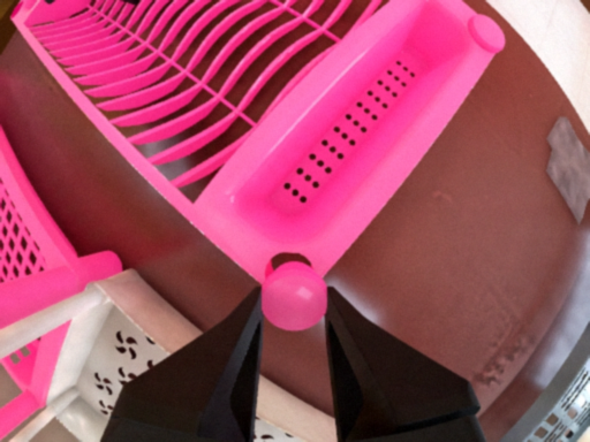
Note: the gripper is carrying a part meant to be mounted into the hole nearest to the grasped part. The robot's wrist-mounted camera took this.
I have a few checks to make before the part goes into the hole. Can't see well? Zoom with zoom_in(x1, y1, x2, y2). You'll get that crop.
zoom_in(230, 210, 350, 330)
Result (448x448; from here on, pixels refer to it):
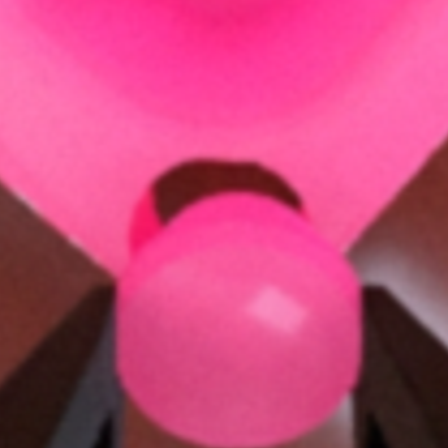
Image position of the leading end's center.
(238, 271)
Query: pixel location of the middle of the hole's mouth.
(220, 243)
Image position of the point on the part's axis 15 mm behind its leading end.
(238, 330)
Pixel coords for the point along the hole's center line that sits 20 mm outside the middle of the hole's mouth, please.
(215, 289)
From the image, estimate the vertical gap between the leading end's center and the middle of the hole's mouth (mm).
3.3
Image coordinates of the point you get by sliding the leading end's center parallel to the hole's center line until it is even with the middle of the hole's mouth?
(238, 264)
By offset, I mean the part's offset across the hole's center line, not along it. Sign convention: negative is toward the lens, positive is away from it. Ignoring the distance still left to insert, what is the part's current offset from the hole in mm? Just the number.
2.7
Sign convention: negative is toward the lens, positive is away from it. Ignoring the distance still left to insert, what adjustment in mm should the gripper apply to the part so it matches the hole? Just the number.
-2.7
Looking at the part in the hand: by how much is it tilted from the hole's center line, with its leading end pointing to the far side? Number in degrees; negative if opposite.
-11
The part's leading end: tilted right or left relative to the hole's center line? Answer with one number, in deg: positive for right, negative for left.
-2
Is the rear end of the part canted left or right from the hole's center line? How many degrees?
2° right
